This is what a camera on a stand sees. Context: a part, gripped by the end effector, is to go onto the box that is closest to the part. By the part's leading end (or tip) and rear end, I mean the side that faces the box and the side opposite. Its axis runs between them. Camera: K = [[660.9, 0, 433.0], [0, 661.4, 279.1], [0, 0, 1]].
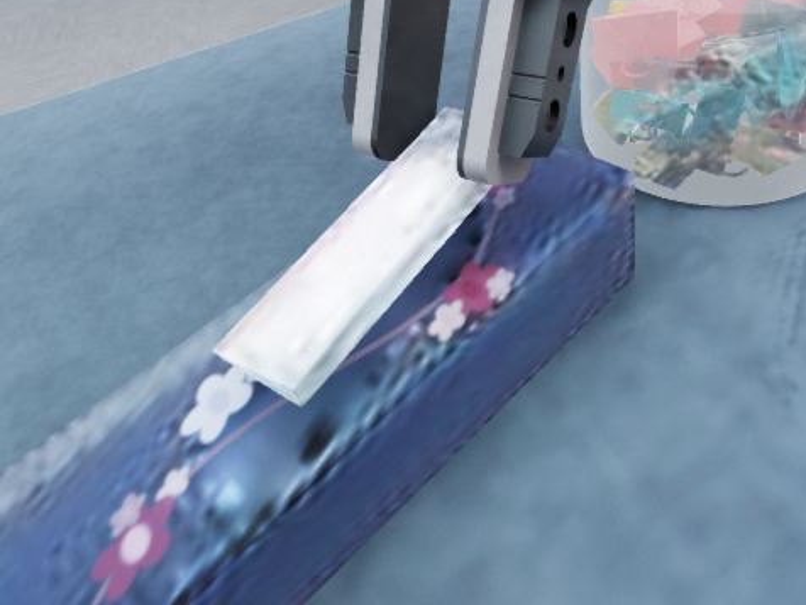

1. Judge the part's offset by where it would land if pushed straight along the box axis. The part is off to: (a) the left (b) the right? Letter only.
b
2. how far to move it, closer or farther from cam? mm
closer, 2 mm
